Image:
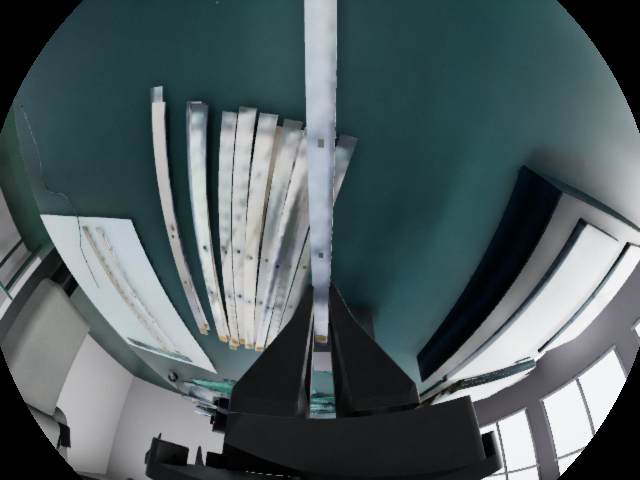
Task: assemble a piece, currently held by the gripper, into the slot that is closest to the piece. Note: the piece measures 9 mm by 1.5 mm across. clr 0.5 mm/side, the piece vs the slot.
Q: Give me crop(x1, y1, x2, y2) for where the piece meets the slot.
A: crop(280, 290, 380, 390)
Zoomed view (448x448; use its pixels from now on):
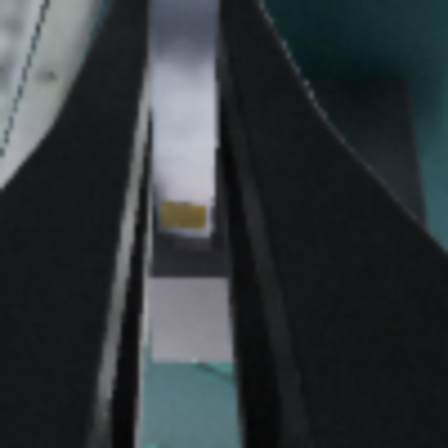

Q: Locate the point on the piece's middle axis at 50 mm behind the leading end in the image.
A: (184, 76)

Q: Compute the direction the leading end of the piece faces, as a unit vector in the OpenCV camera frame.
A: [0.00, 0.76, 0.65]

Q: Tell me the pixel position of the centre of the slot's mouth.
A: (206, 242)

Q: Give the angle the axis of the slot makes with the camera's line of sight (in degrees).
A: 27°

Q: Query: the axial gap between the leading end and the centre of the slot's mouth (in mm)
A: 3.8 mm

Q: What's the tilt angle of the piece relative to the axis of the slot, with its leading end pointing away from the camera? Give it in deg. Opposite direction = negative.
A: +3

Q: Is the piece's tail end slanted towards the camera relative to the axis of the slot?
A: Yes

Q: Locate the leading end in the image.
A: (184, 232)

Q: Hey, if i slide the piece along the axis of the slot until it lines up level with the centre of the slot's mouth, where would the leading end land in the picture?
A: (184, 242)

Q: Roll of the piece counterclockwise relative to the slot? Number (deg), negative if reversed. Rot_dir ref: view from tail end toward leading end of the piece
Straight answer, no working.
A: -5

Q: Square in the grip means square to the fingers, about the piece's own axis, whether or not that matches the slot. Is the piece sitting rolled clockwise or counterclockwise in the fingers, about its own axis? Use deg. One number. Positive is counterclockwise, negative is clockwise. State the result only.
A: -7

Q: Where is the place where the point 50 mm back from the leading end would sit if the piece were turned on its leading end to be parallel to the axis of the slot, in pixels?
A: (183, 57)

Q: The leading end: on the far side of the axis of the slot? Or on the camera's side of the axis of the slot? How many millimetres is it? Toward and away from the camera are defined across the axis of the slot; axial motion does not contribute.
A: Far side, 0.1 mm

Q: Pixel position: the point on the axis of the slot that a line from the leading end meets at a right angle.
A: (206, 232)
